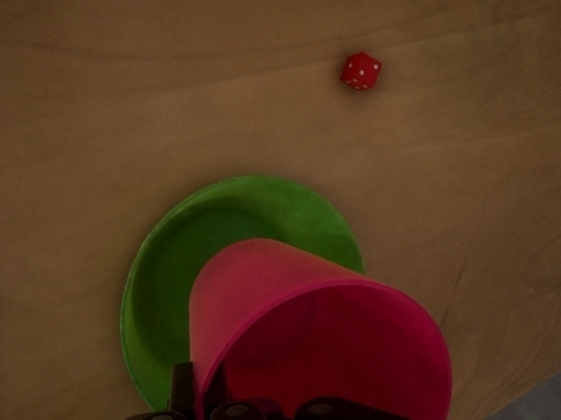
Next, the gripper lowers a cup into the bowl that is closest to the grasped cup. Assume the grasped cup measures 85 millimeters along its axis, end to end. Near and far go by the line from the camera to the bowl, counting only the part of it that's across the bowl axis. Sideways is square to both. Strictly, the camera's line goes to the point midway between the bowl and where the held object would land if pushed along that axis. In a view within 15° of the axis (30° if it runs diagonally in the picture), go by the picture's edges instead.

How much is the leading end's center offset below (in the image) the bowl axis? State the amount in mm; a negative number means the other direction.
-2

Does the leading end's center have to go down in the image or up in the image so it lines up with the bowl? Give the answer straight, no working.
down

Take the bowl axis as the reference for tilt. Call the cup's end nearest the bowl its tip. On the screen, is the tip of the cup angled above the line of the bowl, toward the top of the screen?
Yes

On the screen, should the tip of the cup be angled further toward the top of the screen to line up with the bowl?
No

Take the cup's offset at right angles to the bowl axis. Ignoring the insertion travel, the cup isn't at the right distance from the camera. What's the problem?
It's too close to the camera.

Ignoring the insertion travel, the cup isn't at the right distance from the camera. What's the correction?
Move it farther from the camera.

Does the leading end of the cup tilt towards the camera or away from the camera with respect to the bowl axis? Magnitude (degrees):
away, 4°

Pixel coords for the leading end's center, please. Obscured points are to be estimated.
[255, 301]

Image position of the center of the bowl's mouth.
[257, 309]

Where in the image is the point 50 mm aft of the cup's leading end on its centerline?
[292, 353]

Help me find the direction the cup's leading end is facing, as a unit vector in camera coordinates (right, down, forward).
[-0.30, -0.19, 0.93]

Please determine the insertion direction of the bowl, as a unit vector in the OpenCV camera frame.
[-0.45, -0.07, 0.89]

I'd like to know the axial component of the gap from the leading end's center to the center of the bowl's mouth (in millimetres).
9 mm

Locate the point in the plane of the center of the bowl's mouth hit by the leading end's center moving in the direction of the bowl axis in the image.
[247, 297]

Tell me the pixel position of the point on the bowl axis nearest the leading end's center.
[265, 314]

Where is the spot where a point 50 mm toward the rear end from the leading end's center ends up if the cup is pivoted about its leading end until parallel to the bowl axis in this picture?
[314, 334]
